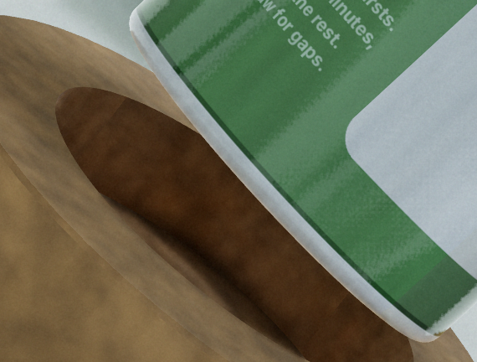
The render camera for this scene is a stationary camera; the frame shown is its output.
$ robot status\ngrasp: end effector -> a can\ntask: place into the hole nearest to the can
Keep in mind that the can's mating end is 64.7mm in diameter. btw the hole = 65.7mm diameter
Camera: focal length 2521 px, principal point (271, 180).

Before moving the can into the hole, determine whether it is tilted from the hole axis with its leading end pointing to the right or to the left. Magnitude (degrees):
left, 8°

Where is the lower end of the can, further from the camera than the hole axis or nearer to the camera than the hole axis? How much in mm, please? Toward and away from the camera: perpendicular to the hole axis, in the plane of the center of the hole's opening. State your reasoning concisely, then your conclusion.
Leading end at (274, 184), hole at (238, 232)
Gap along the axis ≈ 9.4 mm
Pushed straight in, it lands at (235, 232)
Its miss has a component of 2.1 px nearer to the camera
Scale that way ≈ 1.92 px/mm
Offset = 2.1 / 1.92 = 1.1 mm
So: nearer, 1.1 mm

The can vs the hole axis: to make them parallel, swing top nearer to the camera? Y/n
yes

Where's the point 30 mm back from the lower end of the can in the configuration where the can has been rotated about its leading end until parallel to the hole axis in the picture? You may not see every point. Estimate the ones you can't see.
(402, 25)
